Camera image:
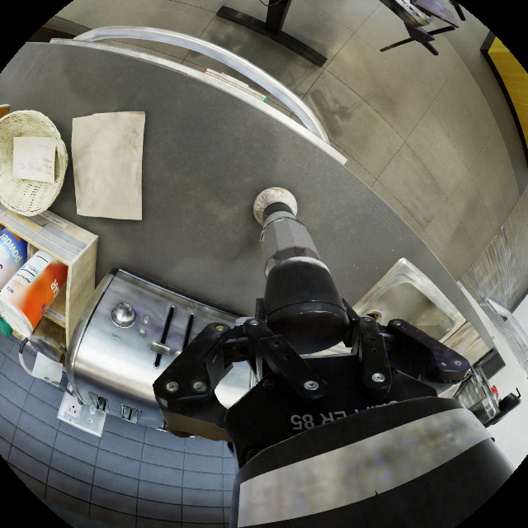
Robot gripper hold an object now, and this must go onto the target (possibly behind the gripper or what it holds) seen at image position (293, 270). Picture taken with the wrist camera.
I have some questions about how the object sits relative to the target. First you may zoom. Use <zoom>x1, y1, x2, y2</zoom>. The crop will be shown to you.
<zoom>210, 200, 360, 350</zoom>
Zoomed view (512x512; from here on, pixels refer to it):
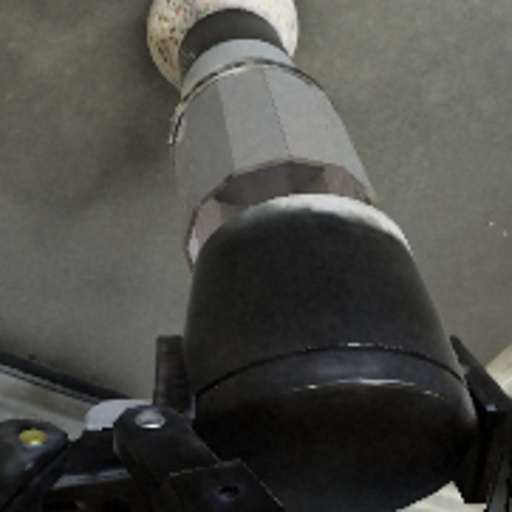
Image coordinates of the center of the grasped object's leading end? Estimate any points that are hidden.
[302, 272]
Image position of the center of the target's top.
[285, 242]
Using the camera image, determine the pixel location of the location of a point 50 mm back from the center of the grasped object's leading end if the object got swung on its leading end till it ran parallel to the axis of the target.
[347, 444]
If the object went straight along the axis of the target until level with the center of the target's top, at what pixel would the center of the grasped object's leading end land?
[293, 240]
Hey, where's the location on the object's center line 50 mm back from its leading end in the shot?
[323, 465]
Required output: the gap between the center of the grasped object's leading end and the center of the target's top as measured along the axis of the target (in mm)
12.2 mm
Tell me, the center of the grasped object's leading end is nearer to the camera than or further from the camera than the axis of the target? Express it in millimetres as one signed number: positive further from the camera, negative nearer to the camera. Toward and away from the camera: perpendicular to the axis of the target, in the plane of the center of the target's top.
-0.1
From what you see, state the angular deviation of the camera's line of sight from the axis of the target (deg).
39 degrees
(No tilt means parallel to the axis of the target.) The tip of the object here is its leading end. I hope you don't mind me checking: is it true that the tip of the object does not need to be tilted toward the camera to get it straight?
Yes
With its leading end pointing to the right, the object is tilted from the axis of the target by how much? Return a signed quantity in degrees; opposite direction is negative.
6
